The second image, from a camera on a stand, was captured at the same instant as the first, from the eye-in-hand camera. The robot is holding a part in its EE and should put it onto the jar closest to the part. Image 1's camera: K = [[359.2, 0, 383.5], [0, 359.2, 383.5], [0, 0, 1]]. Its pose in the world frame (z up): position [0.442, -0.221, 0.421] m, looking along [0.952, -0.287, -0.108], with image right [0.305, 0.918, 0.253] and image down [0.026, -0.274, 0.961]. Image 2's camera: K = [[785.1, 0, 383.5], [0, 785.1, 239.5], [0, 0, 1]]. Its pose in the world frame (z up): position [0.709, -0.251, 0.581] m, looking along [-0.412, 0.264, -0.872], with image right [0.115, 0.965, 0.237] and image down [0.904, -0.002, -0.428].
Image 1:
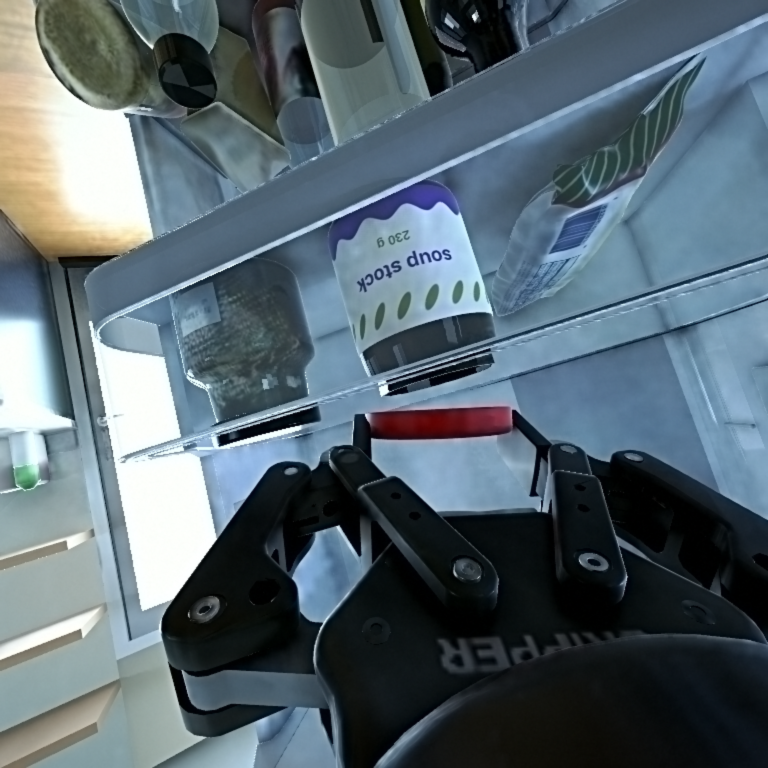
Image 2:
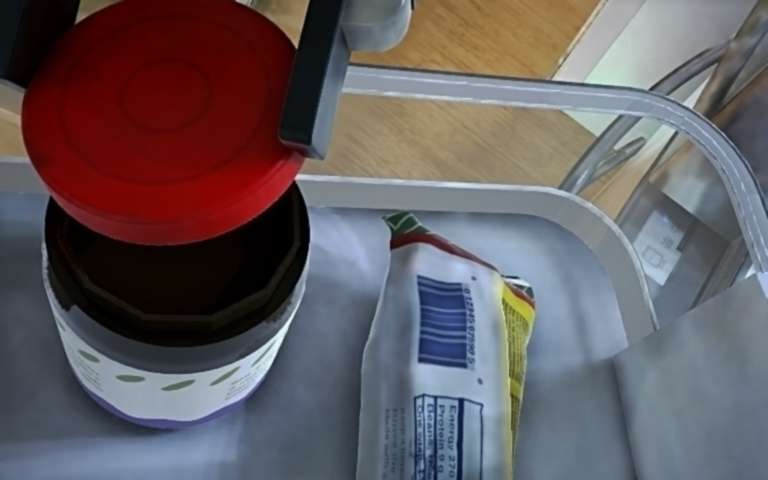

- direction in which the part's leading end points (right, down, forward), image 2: [-0.03, 0.45, 0.89]
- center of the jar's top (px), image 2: [183, 210]
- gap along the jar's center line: 13.1 mm
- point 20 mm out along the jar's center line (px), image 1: [448, 420]
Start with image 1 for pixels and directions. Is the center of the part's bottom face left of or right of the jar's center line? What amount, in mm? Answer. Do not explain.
left, 4.1 mm
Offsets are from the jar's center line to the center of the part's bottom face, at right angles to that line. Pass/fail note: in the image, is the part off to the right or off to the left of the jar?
Off to the left
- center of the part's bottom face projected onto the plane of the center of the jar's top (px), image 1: [428, 381]
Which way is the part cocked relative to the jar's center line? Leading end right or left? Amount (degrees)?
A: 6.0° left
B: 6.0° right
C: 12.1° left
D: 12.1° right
D
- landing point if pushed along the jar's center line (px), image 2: [176, 153]
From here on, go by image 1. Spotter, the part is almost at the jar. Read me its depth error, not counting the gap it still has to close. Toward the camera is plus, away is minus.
+15.6 mm
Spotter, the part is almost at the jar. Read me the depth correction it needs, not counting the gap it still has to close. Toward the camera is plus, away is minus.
-15.6 mm
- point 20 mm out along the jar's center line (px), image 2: [184, 168]
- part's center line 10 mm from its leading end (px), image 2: [167, 97]
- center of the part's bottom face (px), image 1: [436, 409]
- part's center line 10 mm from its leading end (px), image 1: [437, 431]
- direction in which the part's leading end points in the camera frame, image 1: [-0.05, -1.00, 0.08]
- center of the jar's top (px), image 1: [437, 381]
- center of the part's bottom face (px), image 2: [176, 123]
